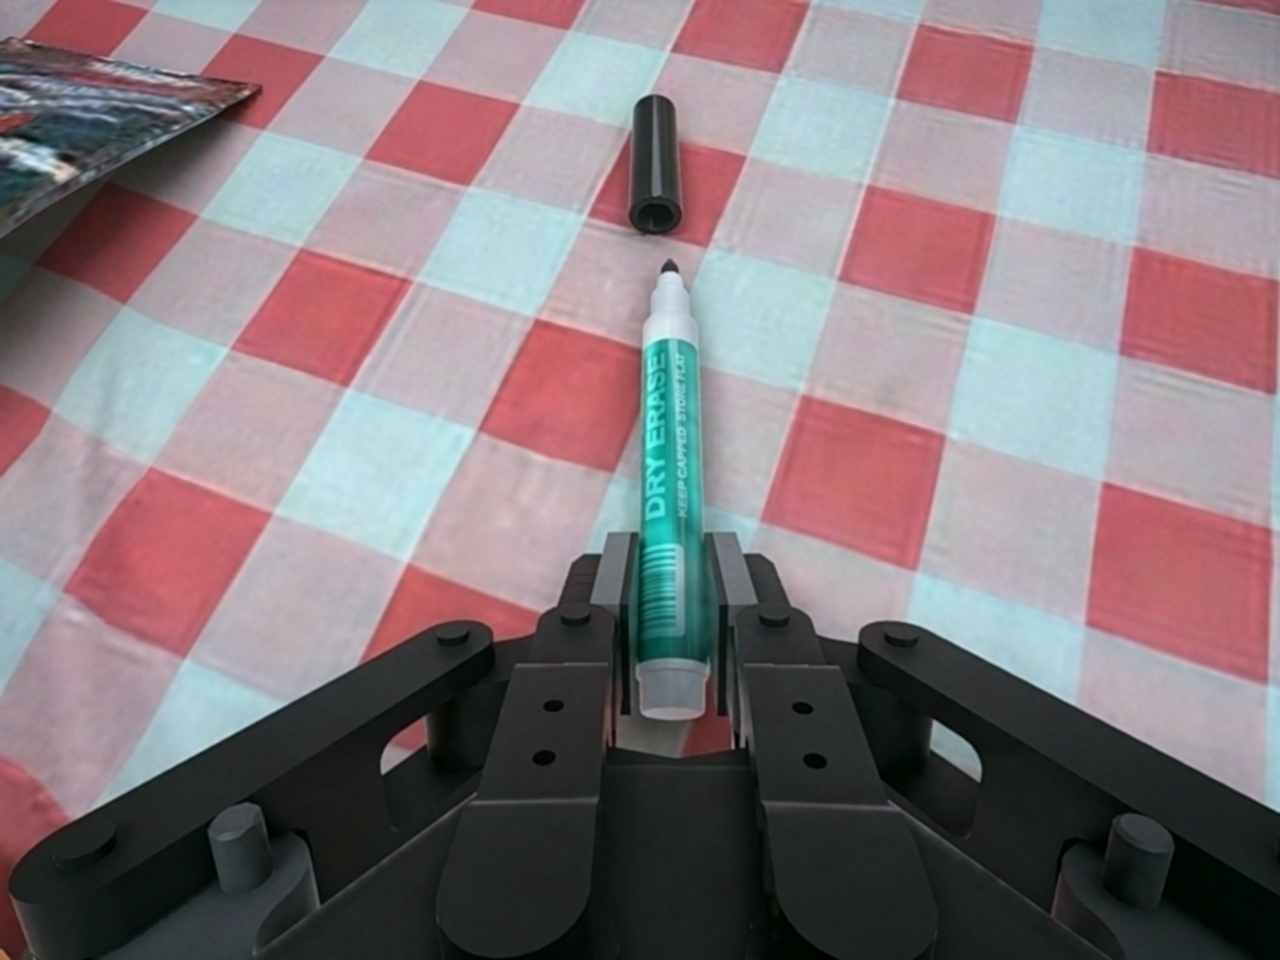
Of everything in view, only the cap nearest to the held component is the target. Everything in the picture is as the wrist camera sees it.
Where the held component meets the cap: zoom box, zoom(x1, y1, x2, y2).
zoom(530, 130, 760, 360)
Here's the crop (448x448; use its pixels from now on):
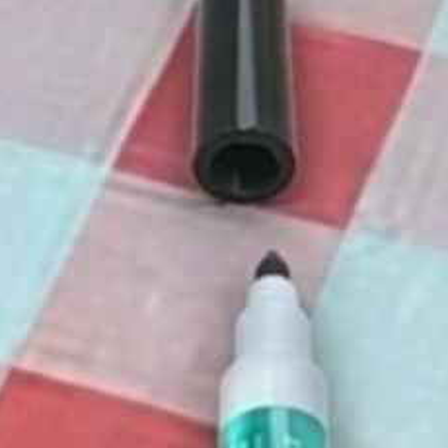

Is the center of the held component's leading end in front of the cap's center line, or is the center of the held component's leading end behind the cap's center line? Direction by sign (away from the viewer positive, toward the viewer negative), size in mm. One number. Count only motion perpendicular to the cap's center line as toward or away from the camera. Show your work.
Leading end at (272, 252), cap at (244, 168)
Gap along the axis ≈ 18.4 mm
Pushed straight in, it lands at (270, 157)
Its miss has a component of 10.8 px toward the viewer
Scale that way ≈ 4.77 px/mm
Offset = 10.8 / 4.77 = 2.3 mm
=> -2.3

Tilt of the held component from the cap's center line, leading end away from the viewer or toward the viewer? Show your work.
Leading end at (272, 252)
30 mm back along its center line: (273, 406)
If it were straight, that would be at (275, 424)
The difference has a component of 15.6 px toward the viewer
At about 4.1 px/mm, that's 15.6 / 4.1 = 3.8 mm
Its rear end leans asin(3.8 / 30) = 7° that way, so its leading end points away from the viewer
=> away
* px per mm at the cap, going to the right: 6.4
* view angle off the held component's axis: 42 deg
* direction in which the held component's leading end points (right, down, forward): [0.02, -0.86, 0.50]
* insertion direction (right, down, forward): [0.00, -0.92, 0.39]
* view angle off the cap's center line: 47 deg
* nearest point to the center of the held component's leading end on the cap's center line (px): (244, 263)
